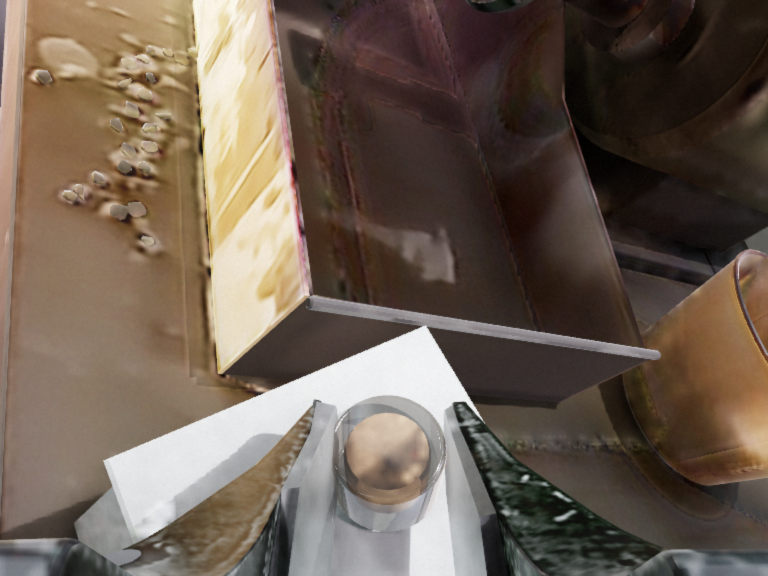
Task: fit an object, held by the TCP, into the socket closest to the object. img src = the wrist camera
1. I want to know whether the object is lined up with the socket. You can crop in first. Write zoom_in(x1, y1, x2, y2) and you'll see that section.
zoom_in(270, 306, 540, 576)
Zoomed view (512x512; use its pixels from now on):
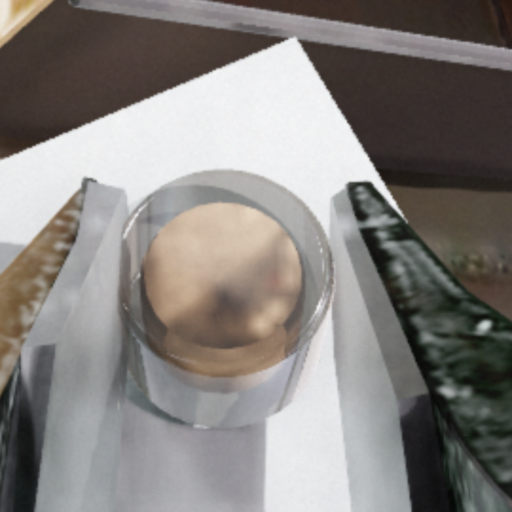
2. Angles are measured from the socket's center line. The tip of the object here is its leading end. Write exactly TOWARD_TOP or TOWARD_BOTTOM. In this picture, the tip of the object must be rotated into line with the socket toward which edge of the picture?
TOWARD_TOP
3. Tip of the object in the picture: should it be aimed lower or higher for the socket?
higher
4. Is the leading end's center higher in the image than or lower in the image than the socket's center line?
lower
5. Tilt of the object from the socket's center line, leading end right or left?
right
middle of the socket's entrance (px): (201, 300)
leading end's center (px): (221, 325)
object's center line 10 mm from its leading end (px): (222, 290)
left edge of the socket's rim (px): (80, 293)
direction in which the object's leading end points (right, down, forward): [-0.01, 0.62, 0.78]
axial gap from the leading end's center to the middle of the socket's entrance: 3.7 mm
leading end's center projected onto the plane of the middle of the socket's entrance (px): (215, 334)
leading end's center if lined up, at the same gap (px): (207, 291)
